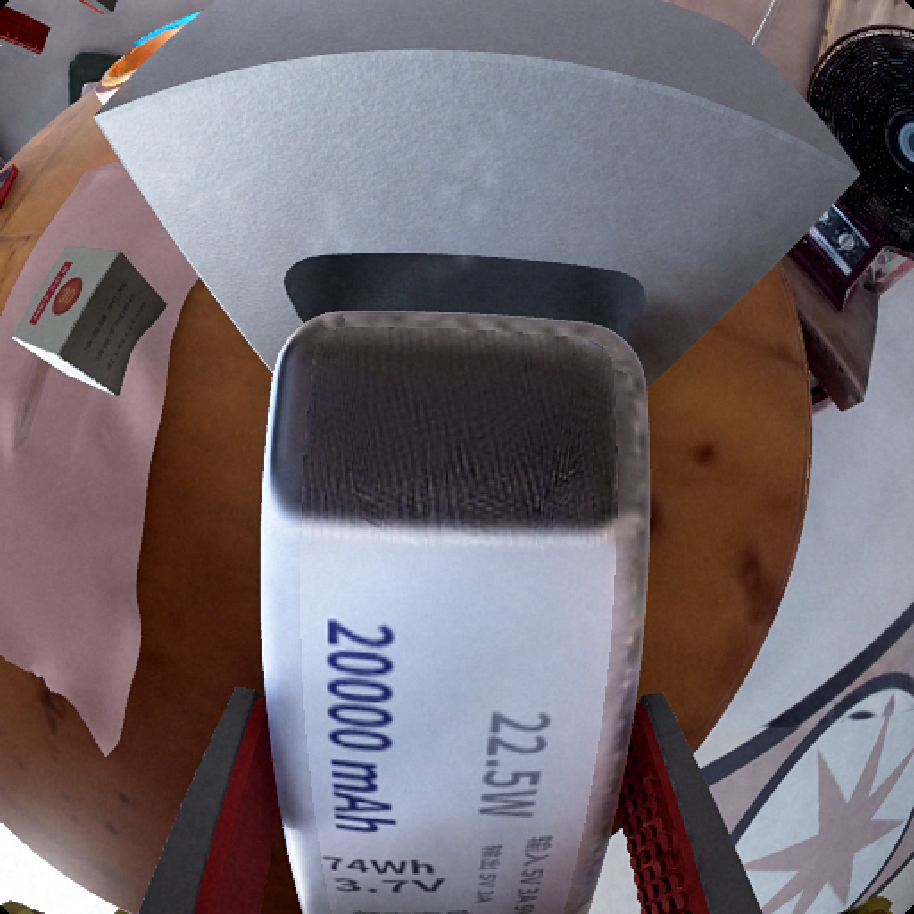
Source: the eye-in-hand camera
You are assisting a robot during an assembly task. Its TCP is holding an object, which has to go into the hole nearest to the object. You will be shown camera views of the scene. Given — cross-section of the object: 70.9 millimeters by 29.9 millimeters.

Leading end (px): [463, 330]
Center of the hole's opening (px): [465, 304]
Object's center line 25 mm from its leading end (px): [459, 454]
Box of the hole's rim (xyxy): [285, 253, 643, 348]
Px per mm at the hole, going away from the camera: 2.8
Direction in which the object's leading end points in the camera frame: [0.03, -0.99, 0.12]
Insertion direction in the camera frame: [0.02, -0.97, 0.25]

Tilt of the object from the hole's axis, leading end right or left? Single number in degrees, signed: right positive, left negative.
0

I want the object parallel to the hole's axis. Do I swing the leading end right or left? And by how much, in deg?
0 deg

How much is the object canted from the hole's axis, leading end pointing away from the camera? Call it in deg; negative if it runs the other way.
-8

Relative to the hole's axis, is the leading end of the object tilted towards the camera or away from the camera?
Towards

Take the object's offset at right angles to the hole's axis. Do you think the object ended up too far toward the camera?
No
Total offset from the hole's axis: 2.6 mm
